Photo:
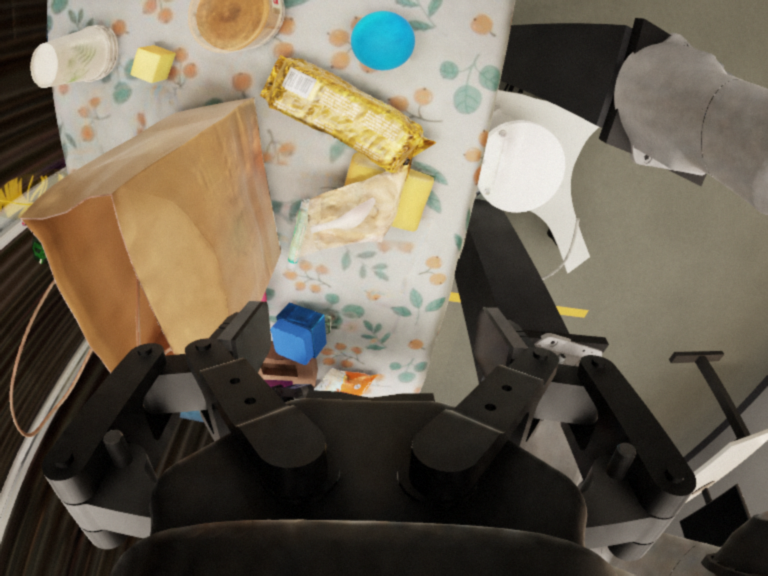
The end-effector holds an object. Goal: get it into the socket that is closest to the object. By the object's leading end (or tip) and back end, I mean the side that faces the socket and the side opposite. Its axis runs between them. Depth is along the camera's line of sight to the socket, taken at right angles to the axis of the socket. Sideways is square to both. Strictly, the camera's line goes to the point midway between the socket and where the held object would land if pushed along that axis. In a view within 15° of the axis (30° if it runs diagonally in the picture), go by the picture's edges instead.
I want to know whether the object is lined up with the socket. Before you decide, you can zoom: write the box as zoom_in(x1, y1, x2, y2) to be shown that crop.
zoom_in(230, 330, 330, 430)
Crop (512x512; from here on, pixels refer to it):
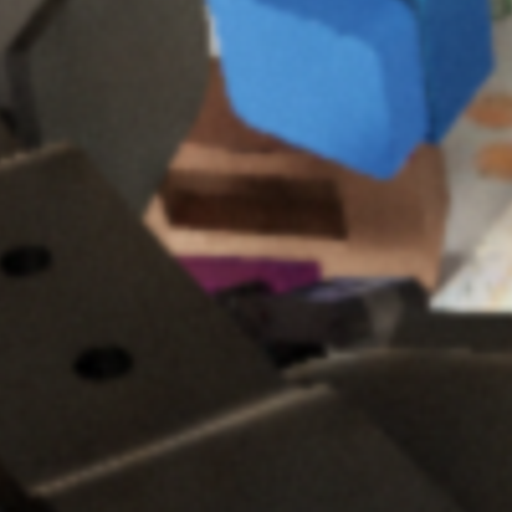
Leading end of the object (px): x=227, y=298
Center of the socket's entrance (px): x=249, y=204
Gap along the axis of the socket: 34.5 mm

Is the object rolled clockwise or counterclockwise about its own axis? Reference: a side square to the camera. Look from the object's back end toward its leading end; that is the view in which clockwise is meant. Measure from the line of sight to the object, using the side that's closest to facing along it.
Counterclockwise
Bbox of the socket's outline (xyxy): [148, 167, 350, 241]
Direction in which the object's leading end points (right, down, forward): [-0.10, -0.25, 0.96]
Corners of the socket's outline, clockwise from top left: x=148, y=167, x=336, y=179, x=350, y=241, x=168, y=228
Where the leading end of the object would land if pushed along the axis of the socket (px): x=247, y=215

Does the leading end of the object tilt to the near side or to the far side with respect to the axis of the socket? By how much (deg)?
24° to the far side

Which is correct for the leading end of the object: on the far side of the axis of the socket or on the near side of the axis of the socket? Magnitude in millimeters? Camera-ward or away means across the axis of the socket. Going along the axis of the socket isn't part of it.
Hard to tell from this view: probably between 0.0 mm and 12.0 mm to the far side. A closer look or another angle would help.
